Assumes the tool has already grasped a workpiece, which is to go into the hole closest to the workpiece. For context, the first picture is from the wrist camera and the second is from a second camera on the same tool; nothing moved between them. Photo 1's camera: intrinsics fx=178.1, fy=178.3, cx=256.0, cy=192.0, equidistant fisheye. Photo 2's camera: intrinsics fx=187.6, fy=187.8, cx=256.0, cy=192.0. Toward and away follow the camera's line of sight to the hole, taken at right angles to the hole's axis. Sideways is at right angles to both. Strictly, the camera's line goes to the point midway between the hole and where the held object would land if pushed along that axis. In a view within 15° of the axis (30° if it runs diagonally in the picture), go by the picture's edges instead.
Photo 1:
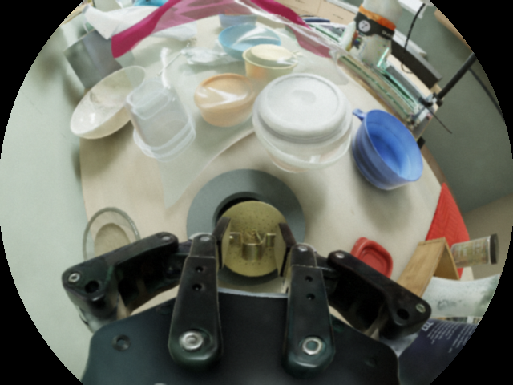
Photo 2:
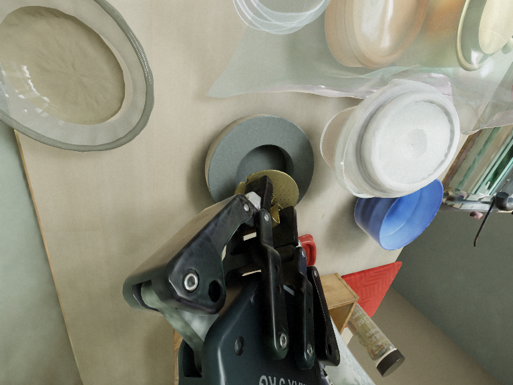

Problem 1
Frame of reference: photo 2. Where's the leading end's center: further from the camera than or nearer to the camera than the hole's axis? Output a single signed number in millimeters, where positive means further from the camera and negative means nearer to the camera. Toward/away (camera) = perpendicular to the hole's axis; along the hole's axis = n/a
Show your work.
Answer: Leading end at (265, 198), hole at (266, 176)
Gap along the axis ≈ 17.7 mm
Pushed straight in, it lands at (258, 190)
Its miss has a component of 4.9 px further from the camera
Scale that way ≈ 0.89 px/mm
Offset = 4.9 / 0.89 = 5.5 mm
=> 5.5
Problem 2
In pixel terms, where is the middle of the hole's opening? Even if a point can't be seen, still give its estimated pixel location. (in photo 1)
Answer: (246, 224)
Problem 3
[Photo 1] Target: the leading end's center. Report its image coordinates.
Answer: (252, 239)
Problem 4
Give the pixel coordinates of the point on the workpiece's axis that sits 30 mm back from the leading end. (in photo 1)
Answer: (253, 248)
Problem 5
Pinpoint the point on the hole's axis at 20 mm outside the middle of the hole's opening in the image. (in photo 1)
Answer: (246, 220)
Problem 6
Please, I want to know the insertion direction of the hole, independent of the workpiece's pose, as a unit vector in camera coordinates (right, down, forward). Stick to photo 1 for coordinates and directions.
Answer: [-0.07, 0.33, 0.94]
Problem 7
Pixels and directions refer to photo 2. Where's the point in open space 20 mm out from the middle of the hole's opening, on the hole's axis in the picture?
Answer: (274, 184)
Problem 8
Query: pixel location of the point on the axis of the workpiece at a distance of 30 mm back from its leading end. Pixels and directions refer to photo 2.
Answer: (273, 221)
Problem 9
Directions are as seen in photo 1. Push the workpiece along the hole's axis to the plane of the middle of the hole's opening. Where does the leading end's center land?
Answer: (251, 241)
